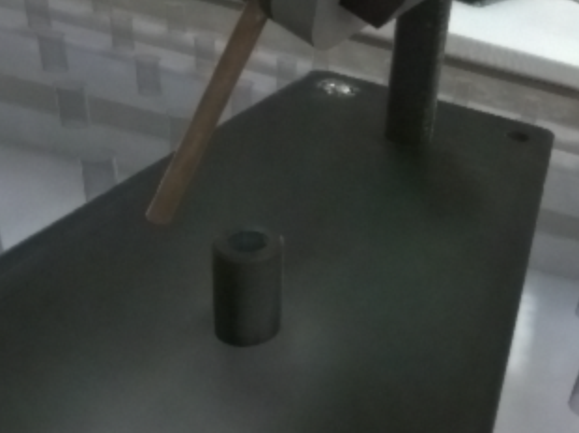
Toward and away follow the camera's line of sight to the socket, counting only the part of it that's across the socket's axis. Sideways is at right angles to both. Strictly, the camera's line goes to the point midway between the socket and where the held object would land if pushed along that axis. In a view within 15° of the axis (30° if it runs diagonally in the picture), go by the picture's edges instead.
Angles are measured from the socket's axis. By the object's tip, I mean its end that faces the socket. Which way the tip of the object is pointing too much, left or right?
It points too much to the left.
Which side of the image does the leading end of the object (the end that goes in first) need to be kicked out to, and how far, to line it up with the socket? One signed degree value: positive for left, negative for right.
-22.3°
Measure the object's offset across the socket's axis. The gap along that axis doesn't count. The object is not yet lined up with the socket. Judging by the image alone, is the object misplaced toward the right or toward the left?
Toward the left
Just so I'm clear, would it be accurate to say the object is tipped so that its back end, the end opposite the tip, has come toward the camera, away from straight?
No
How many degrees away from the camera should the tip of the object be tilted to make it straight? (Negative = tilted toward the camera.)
2.7°
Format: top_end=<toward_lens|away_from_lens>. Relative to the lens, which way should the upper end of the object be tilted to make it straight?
top_end=toward_lens
